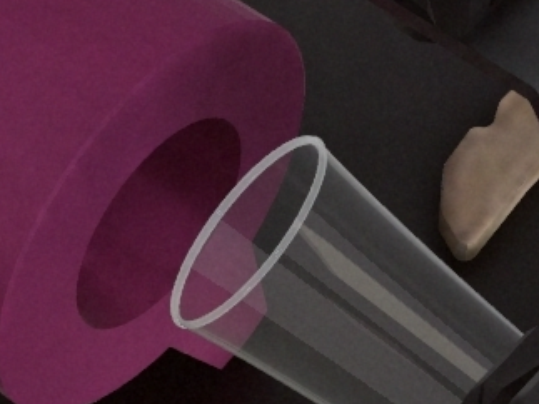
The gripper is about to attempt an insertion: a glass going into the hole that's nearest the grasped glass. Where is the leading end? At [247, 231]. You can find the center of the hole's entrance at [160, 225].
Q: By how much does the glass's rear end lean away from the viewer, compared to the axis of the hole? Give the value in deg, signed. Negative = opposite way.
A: 4.2

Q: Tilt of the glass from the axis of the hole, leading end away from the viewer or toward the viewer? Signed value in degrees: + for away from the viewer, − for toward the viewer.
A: -4.2

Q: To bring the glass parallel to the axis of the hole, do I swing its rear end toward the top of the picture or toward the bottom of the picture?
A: Up

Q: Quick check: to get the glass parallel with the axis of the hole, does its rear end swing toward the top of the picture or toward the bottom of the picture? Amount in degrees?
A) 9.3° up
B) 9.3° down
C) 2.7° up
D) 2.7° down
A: C

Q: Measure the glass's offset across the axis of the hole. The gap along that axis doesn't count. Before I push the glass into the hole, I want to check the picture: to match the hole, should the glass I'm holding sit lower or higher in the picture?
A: lower

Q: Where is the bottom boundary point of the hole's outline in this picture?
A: [91, 327]

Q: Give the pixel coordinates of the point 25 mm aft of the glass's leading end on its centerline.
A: [341, 303]

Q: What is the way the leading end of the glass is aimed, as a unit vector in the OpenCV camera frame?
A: [-0.74, -0.59, 0.33]

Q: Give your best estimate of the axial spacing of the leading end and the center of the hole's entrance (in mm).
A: 17

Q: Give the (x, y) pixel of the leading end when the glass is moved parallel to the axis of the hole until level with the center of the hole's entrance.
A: [185, 189]

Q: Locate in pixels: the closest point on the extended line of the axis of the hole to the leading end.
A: [221, 268]
